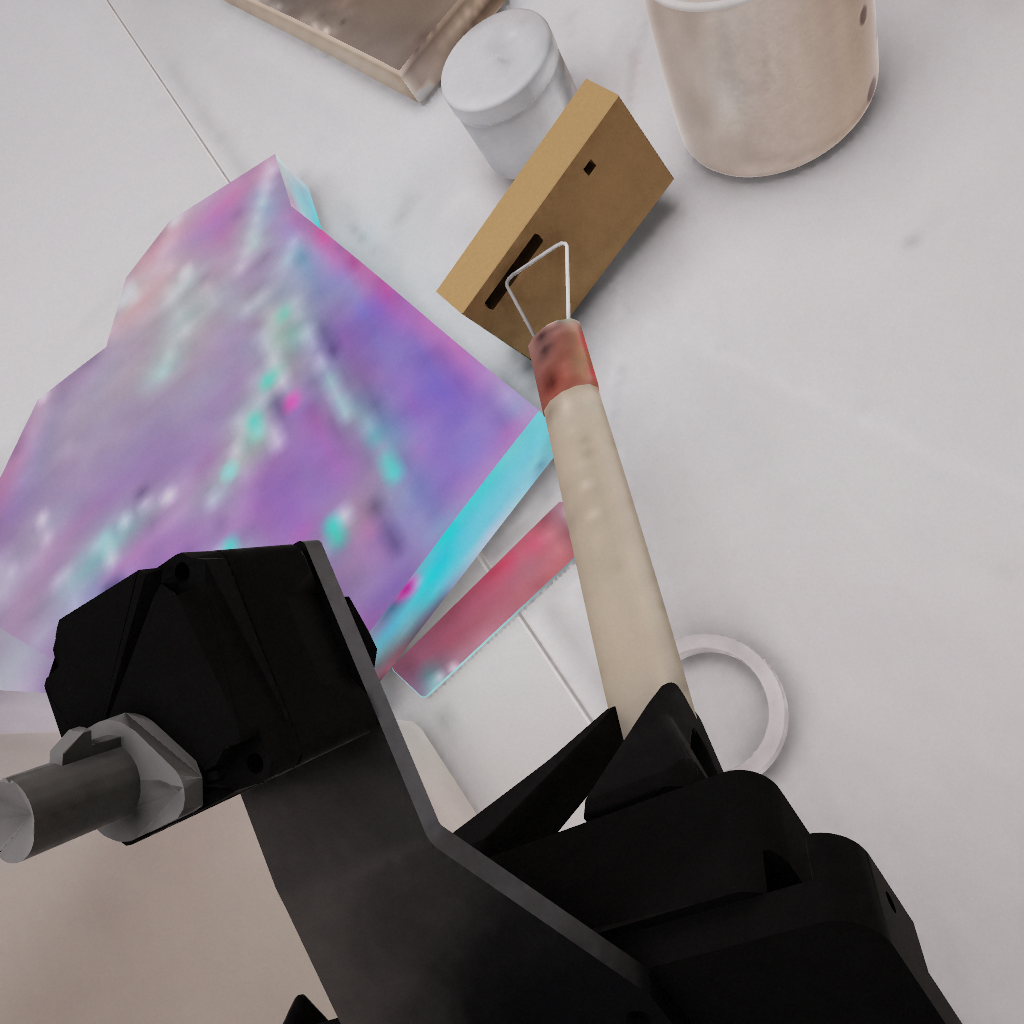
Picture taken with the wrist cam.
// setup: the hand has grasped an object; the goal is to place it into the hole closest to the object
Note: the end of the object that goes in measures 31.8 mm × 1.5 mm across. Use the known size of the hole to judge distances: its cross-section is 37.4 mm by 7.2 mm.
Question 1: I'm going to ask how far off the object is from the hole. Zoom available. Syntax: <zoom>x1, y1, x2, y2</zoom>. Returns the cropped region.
<zoom>420, 120, 810, 510</zoom>
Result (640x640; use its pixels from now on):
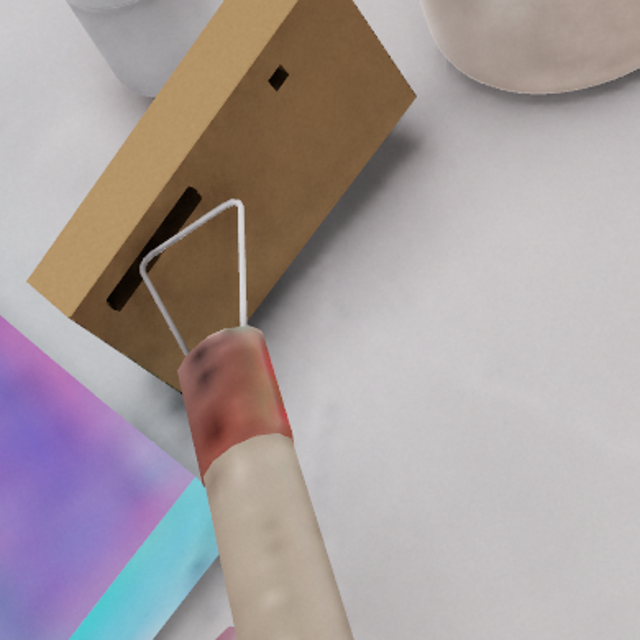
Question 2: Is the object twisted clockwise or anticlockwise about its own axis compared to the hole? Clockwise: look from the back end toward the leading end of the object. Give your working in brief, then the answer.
Across its leading end, its midline runs from (144, 257) to (233, 197)
Matched to the hole, that would run from (147, 261) to (229, 193)
So it's rolled about 7° clockwise
Answer: clockwise
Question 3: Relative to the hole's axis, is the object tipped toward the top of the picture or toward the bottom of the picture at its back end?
down
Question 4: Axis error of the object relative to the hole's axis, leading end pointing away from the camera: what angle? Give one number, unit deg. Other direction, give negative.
20
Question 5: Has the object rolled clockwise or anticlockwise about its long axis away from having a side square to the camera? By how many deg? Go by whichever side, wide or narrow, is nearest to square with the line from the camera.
20° anticlockwise
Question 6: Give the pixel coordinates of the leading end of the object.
(187, 227)
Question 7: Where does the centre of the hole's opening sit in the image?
(153, 250)
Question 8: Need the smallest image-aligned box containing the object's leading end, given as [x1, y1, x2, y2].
[142, 195, 234, 259]
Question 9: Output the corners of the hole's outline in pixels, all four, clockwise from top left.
(190, 183), (203, 196), (118, 313), (103, 302)
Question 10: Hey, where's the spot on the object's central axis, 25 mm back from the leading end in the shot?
(202, 285)
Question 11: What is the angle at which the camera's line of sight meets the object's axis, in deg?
34
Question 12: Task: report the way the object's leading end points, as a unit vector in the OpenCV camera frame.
[-0.13, -0.77, 0.62]
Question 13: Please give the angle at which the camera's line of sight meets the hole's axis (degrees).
48
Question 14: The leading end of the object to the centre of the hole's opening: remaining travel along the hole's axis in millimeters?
6.2 mm
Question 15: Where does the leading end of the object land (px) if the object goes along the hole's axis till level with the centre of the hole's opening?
(173, 217)
